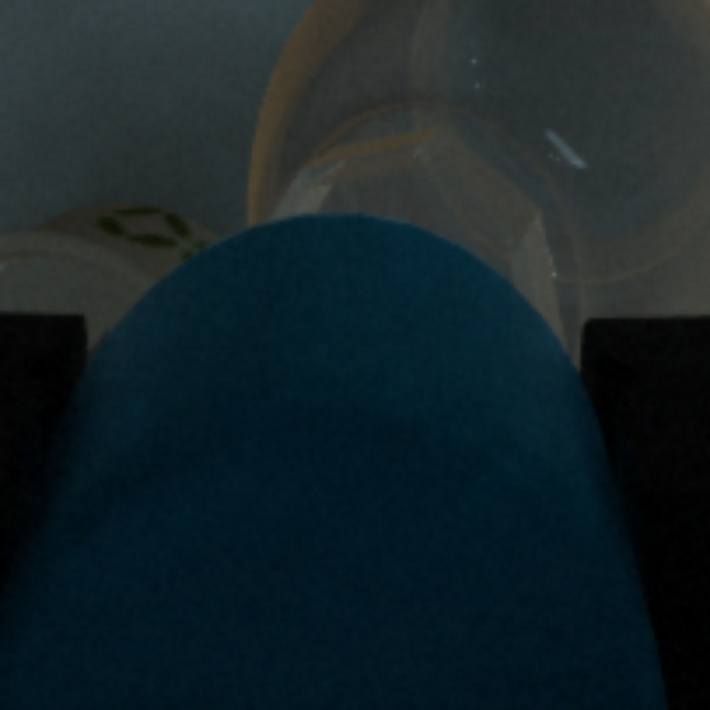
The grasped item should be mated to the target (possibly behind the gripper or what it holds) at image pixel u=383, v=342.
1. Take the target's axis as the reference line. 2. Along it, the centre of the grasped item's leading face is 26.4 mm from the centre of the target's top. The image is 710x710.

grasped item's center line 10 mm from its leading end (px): (322, 680)
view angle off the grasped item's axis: 37 deg
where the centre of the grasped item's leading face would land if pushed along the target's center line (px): (421, 351)
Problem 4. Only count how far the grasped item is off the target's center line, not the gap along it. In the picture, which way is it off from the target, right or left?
right
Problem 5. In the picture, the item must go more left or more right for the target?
More left
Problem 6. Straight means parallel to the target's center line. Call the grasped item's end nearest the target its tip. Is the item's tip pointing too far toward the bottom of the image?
No
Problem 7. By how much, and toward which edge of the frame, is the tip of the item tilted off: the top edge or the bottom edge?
18° toward the top edge
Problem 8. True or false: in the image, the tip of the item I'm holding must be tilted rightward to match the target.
True
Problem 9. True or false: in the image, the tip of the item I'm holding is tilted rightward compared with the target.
False
